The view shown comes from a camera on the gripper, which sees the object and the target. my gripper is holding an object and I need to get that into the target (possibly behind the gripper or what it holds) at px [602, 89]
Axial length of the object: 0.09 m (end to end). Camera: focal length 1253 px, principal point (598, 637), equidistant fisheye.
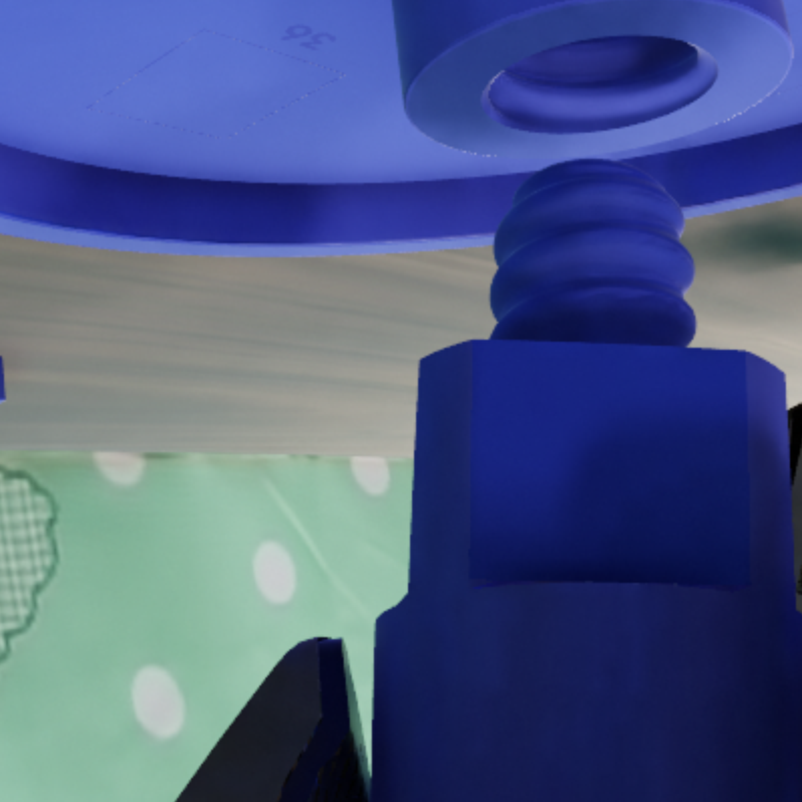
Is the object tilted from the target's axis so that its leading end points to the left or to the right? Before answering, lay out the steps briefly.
Leading end at (592, 196)
50 mm back along its center line: (591, 637)
If it were straight, that would be at (658, 640)
The difference has a component of 62.0 px to the left
At about 9.64 px/mm, that's 62.0 / 9.64 = 6.4 mm
Its tail end leans asin(6.4 / 50) = 7° that way, so its leading end points to the right
So: right
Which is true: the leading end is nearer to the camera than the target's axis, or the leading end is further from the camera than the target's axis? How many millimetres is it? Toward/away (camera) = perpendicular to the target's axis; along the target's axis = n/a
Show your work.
Leading end at (592, 196), target at (602, 89)
Gap along the axis ≈ 11.4 mm
Pushed straight in, it lands at (577, 104)
Its miss has a component of 11.8 px further from the camera
Scale that way ≈ 3.4 px/mm
Offset = 11.8 / 3.4 = 3.5 mm
So: further, 3.5 mm
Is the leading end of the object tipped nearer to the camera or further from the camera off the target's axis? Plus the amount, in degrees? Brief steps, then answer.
If it were straight, the object would be seen about 71° from end-on
It's seen about 59° from end-on
Its tail end leans 71 - 59 = 12° nearer to the camera, so its leading end points further from the camera
So: further, 12°
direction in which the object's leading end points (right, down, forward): [0.00, -0.98, 0.18]
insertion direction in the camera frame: [-0.14, -0.99, -0.02]
